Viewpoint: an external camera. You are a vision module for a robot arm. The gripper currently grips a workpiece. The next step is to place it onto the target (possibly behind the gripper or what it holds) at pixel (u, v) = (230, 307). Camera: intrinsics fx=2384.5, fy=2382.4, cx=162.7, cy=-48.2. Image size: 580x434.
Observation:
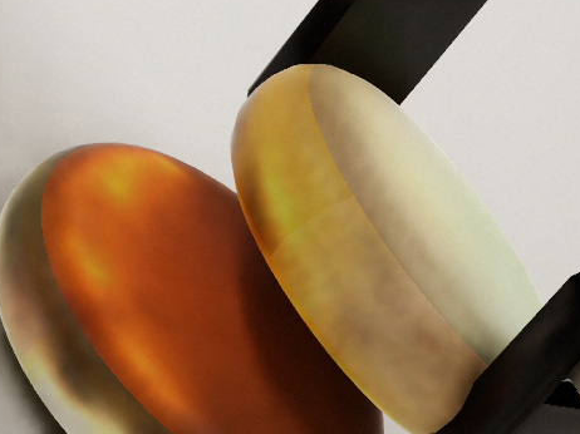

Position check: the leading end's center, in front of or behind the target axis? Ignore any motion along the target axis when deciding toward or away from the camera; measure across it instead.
Behind

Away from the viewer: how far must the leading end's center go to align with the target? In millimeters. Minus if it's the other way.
-14

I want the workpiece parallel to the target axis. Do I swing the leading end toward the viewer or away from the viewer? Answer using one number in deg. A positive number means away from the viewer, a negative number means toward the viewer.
10

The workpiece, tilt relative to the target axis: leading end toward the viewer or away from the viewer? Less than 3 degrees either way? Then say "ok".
Toward

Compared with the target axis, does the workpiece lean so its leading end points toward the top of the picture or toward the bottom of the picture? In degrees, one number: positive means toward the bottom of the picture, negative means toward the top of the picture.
-7

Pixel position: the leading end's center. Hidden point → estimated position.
[345, 294]

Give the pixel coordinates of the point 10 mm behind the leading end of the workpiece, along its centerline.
[400, 254]

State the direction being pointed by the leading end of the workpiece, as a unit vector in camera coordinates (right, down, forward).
[-0.76, 0.60, 0.25]

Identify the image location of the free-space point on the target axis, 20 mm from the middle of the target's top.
[325, 215]

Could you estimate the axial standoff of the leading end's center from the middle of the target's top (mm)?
7

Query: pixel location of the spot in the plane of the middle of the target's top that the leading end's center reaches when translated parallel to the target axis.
[312, 325]
